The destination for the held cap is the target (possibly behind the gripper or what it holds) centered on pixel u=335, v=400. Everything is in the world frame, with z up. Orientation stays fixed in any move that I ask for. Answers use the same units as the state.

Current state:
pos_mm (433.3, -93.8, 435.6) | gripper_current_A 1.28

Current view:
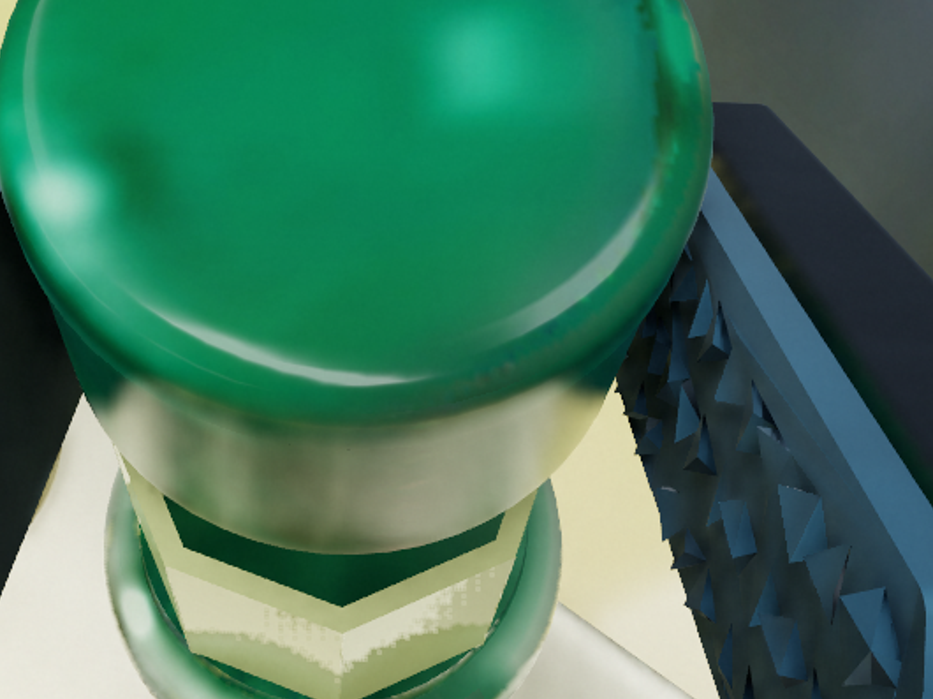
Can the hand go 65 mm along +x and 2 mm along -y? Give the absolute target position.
(498.3, -95.8, 435.6)

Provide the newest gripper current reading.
1.28 A
